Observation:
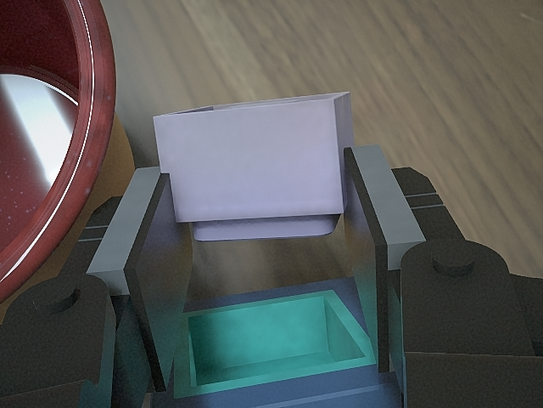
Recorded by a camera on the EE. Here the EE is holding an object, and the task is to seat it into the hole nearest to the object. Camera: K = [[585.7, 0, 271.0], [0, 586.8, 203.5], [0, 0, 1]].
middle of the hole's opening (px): (267, 334)
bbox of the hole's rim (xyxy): [187, 295, 365, 387]
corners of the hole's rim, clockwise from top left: (187, 317), (323, 295), (365, 356), (191, 387)
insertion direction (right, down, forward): [0.10, 0.97, 0.21]
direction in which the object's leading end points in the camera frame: [0.11, 0.97, 0.20]
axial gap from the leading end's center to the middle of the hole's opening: 24.0 mm
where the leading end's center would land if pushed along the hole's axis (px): (285, 332)
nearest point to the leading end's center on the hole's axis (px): (254, 224)
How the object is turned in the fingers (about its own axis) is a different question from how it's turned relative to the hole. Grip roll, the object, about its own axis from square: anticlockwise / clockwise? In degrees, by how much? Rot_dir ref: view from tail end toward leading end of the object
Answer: 11 deg clockwise
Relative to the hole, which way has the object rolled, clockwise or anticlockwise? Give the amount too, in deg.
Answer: 21 deg clockwise
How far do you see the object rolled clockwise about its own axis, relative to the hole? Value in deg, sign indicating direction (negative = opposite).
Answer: 21
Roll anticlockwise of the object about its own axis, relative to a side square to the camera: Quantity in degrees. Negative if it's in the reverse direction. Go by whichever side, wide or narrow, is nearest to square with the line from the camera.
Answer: -13
